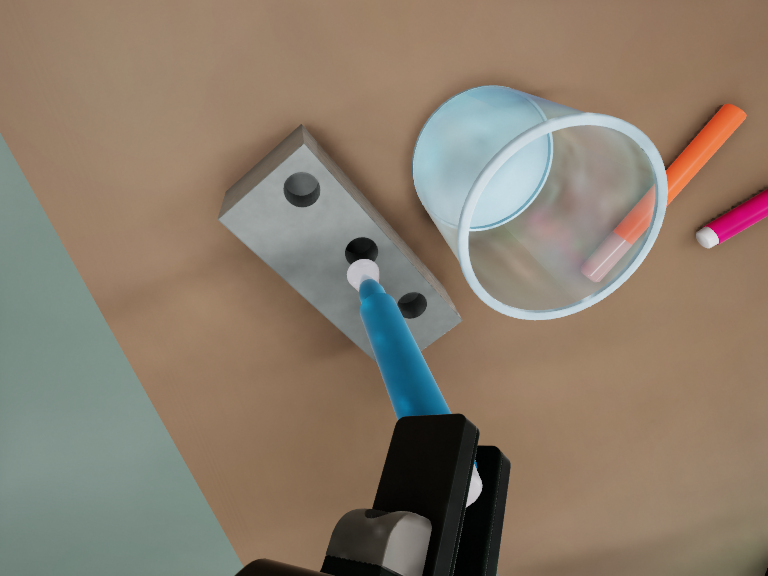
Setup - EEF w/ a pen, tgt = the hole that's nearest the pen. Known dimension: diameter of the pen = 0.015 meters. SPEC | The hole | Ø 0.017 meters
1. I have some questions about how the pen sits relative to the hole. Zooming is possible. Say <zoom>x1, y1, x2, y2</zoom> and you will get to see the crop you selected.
<zoom>270, 190, 430, 350</zoom>
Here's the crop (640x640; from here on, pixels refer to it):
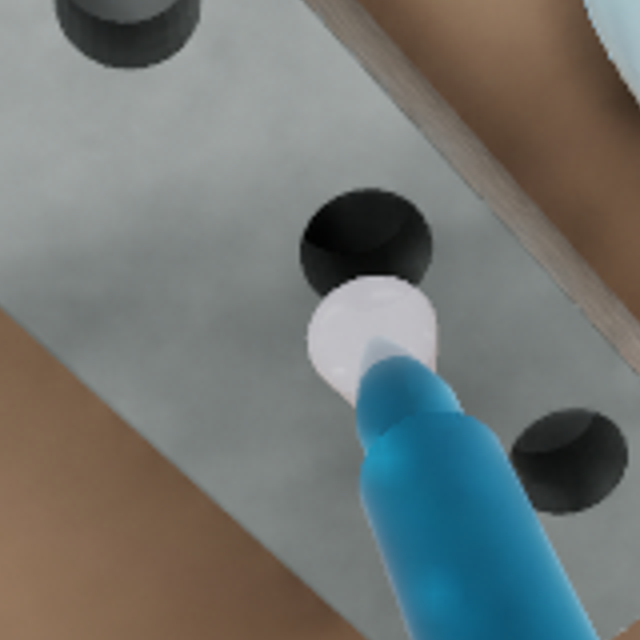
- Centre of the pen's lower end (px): x=369, y=328
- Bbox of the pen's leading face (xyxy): [309, 272, 429, 383]
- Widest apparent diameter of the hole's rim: 134 px
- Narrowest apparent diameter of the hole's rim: 120 px
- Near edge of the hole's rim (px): x=348, y=191
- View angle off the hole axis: 26.6°
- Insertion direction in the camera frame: [-0.17, -0.49, 0.85]
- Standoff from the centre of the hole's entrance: 2.73 cm
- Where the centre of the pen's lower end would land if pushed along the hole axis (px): x=340, y=229
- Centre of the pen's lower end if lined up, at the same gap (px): x=398, y=351
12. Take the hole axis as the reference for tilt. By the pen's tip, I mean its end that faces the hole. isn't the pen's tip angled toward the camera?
no
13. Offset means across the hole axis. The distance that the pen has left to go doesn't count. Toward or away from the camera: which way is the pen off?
Toward the camera
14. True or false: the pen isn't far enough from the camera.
True
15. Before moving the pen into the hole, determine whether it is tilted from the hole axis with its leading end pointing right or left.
Left
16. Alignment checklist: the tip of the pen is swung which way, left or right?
left
